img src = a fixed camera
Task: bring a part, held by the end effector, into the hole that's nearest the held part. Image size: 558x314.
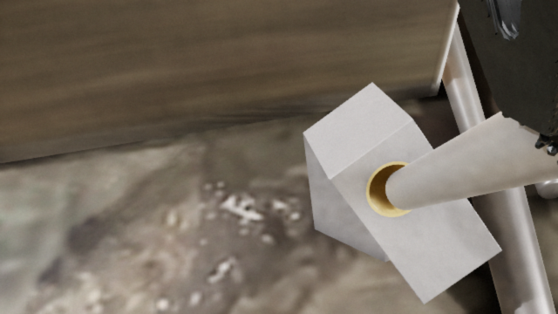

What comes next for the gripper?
Swing the part's rear end 3° left and 28° toward the bottom of the picture, pivoting on its leading end. Shift the part 3 mm toward the bottom of the picture. Then slide it straight in.
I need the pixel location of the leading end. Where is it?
(403, 190)
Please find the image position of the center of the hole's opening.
(395, 189)
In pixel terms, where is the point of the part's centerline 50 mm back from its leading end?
(489, 157)
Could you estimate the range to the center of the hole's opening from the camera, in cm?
20.3 cm
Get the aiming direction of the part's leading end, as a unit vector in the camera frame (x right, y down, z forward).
[-0.16, 0.17, 0.97]
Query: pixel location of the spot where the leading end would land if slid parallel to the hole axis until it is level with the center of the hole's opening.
(393, 177)
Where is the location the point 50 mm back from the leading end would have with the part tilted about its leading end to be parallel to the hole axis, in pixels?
(478, 283)
